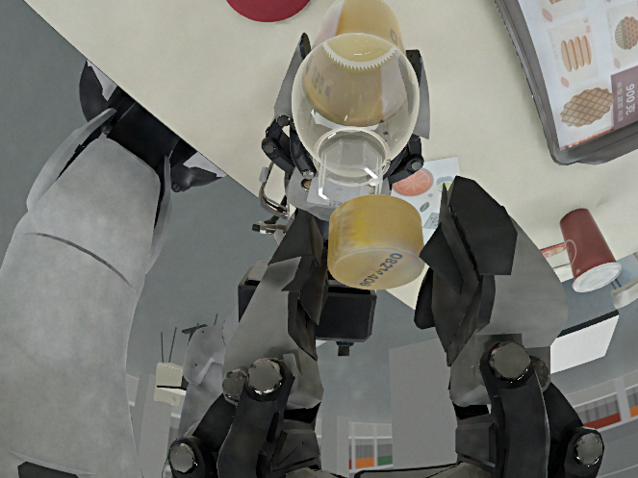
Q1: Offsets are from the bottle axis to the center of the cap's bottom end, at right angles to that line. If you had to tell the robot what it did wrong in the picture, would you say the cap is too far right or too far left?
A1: I'd say it's too far right.
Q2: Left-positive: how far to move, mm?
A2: 8.8 mm
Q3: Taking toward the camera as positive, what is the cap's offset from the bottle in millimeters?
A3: 2.0 mm
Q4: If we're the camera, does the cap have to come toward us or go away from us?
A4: away from us
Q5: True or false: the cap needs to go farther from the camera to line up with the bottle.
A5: True
